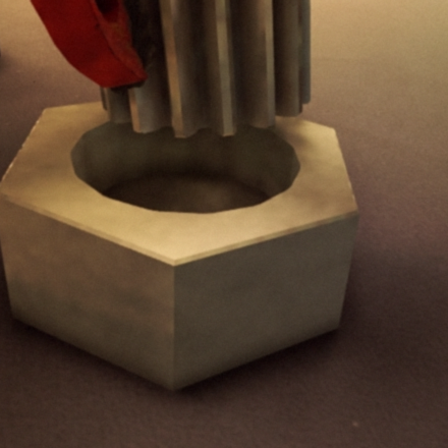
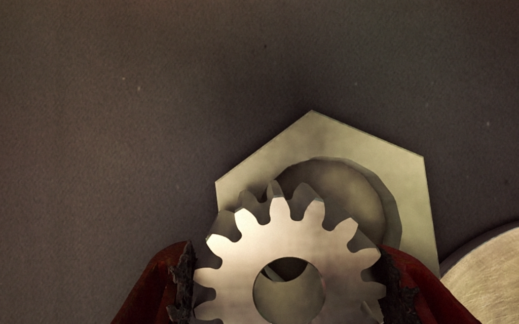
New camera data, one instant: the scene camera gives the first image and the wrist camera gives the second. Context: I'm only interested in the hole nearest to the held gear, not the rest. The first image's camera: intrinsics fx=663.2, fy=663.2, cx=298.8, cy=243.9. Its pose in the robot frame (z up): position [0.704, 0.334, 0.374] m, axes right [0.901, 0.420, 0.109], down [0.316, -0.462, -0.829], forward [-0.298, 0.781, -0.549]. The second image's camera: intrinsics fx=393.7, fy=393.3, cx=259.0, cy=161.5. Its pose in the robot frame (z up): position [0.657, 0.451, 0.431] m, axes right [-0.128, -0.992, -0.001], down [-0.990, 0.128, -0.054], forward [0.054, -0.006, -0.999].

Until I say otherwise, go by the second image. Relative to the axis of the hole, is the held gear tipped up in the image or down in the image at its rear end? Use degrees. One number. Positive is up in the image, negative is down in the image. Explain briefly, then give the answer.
Leading end at (281, 255)
20 mm back along its center line: (287, 283)
If it were straight, that would be at (286, 271)
The difference has a component of 12.1 px down in the image
At about 4.45 px/mm, that's 12.1 / 4.45 = 2.7 mm
Its rear end leans asin(2.7 / 20) = 8° that way, so its leading end points up in the image
Answer: -8

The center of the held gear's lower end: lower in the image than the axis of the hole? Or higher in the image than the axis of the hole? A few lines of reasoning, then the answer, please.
Leading end at (281, 255), hole at (327, 230)
Gap along the axis ≈ 5.2 mm
Pushed straight in, it lands at (280, 251)
Its miss has a component of 21.9 px down in the image
Scale that way ≈ 3.45 px/mm
Offset = 21.9 / 3.45 = 6.3 mm
Answer: lower
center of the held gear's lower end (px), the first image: (208, 102)
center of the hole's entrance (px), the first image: (188, 155)
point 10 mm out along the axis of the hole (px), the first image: (189, 106)
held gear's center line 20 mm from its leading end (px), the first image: (200, 1)
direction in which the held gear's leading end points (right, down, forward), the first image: [0.01, 0.87, 0.50]
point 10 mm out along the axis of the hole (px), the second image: (334, 234)
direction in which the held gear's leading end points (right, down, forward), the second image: [-0.01, -0.08, 1.00]
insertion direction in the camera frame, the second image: [0.00, 0.05, 1.00]
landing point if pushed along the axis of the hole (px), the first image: (207, 125)
